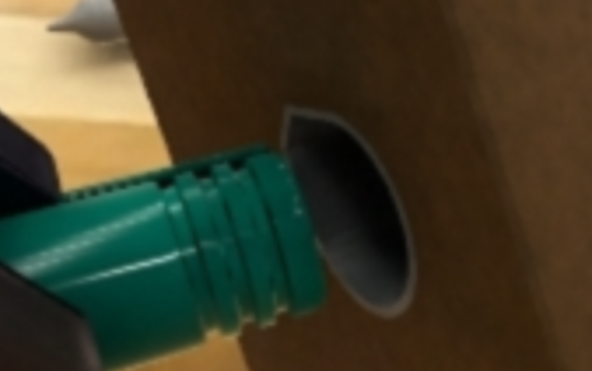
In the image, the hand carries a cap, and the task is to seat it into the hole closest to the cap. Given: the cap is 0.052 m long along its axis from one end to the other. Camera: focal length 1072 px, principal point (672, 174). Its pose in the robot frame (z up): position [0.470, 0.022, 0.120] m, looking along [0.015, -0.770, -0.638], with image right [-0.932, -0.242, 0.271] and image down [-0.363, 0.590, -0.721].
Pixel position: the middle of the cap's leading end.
(299, 221)
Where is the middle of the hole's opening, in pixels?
(344, 206)
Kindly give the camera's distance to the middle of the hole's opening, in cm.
8.5 cm
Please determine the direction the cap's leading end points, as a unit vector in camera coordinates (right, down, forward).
[0.85, -0.27, 0.45]
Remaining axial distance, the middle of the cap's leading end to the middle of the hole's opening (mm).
3.8 mm
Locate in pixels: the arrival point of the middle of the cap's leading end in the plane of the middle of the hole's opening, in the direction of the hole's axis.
(344, 204)
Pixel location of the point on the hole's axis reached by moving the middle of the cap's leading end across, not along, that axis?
(298, 223)
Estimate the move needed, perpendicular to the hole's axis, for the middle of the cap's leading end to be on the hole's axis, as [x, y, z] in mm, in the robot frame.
[0.0, 0.0, -0.3]
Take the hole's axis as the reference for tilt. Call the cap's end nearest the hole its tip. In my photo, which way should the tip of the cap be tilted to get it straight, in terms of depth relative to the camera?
Away from the camera
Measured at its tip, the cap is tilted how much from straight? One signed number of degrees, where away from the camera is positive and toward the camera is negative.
-14°
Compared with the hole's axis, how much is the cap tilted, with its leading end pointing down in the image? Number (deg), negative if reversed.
4
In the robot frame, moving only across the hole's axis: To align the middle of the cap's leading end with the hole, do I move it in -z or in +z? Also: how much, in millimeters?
0.3 mm -z
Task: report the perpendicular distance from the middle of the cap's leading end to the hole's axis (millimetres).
0.3
